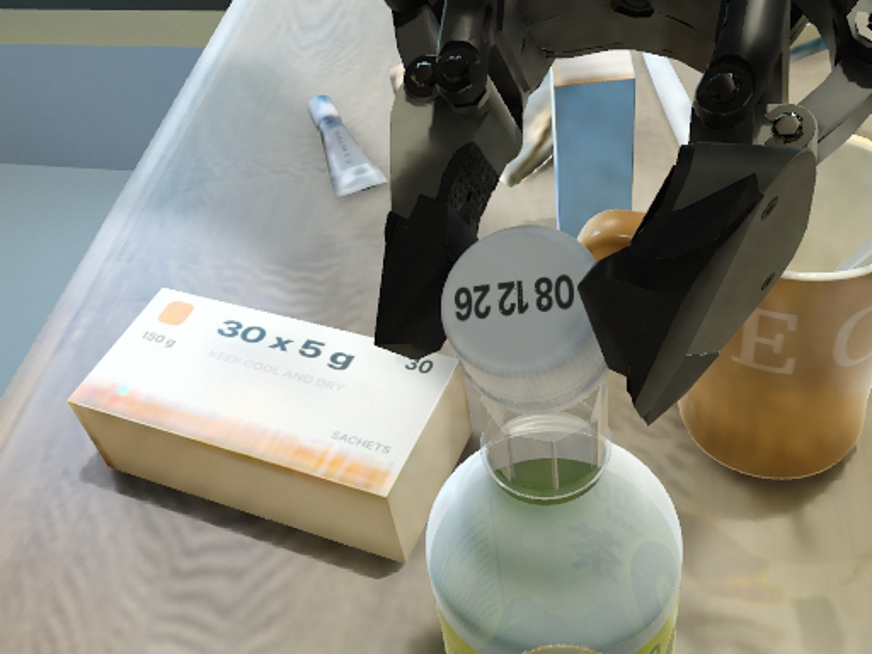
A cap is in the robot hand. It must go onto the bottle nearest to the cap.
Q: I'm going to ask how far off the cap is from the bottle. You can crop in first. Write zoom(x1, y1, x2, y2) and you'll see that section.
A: zoom(380, 140, 720, 480)
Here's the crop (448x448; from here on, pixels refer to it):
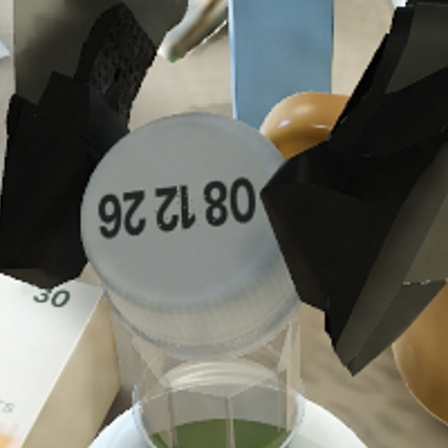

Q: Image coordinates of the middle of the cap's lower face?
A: [208, 261]

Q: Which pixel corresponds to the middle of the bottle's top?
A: [215, 331]

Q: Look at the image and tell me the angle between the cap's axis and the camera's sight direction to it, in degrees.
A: 23

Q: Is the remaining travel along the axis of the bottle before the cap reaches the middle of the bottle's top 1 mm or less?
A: No

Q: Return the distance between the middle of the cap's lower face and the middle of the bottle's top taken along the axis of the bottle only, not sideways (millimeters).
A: 15

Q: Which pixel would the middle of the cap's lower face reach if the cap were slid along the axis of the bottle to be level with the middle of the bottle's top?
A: [213, 328]

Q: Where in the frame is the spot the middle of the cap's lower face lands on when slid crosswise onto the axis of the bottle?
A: [210, 264]

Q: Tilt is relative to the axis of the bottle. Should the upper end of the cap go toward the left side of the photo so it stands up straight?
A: No

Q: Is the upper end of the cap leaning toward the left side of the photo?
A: Yes

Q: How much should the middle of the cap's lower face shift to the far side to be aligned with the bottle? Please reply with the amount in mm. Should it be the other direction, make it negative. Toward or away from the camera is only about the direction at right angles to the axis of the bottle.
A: -1

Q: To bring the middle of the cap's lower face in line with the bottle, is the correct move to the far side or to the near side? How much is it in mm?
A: 1 mm to the near side

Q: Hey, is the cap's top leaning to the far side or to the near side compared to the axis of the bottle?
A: Near side

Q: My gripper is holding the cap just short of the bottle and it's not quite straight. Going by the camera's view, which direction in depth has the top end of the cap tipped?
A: Toward the camera
